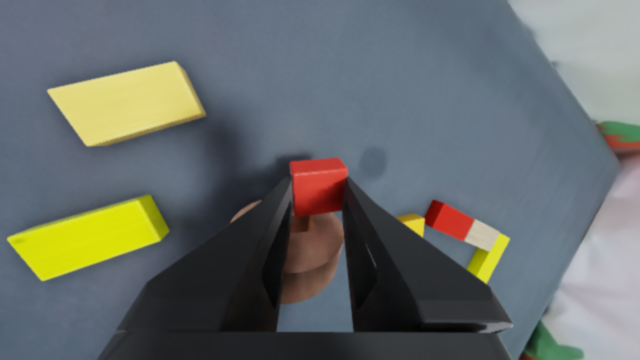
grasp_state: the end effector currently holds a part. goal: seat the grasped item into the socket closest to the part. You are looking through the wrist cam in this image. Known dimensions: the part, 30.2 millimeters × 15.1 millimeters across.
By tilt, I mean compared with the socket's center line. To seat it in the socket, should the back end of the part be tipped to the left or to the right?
right
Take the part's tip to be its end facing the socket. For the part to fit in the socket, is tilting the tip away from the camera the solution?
No
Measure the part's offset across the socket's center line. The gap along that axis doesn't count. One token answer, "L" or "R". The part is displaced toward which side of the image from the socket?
R
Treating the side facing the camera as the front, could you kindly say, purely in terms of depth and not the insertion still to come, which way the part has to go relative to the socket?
Toward the front
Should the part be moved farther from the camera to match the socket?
No
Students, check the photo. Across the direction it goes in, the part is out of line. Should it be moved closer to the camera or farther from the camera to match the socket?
Closer
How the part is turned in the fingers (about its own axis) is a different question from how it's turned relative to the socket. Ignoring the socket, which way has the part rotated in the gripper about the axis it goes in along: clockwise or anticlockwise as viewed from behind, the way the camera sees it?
anticlockwise
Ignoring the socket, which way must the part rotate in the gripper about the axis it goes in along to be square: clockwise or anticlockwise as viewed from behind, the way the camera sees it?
clockwise
